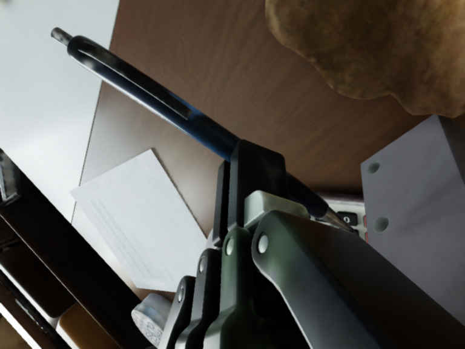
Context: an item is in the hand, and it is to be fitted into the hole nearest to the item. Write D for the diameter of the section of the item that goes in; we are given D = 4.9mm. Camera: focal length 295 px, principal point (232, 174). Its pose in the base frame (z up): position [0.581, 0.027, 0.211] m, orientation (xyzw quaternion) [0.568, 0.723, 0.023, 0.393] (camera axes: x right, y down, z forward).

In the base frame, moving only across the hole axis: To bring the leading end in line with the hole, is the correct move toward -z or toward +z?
-z
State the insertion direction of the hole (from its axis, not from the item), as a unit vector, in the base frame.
[0.45, 0.78, -0.42]
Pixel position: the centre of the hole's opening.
(381, 224)
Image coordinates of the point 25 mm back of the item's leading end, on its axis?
(308, 201)
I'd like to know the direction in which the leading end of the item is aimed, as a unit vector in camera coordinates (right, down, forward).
[0.83, 0.54, 0.15]
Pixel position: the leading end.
(353, 231)
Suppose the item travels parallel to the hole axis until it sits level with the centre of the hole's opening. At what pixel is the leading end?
(369, 240)
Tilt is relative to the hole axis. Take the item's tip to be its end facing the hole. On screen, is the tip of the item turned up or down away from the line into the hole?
down
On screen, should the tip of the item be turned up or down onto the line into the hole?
up
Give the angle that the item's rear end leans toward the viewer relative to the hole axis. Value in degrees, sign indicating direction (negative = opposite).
-5
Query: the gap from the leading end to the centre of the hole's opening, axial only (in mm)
9.7 mm
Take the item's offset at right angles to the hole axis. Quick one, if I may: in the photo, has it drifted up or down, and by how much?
Down, 8.6 mm
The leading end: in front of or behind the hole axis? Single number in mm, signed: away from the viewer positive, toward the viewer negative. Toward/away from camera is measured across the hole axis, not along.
1.3
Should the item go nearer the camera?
Yes
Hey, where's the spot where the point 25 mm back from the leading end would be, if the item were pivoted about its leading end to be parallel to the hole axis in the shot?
(307, 208)
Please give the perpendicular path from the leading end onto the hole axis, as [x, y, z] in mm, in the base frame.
[-7.2, 1.6, -4.7]
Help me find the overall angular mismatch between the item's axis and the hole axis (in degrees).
8 degrees
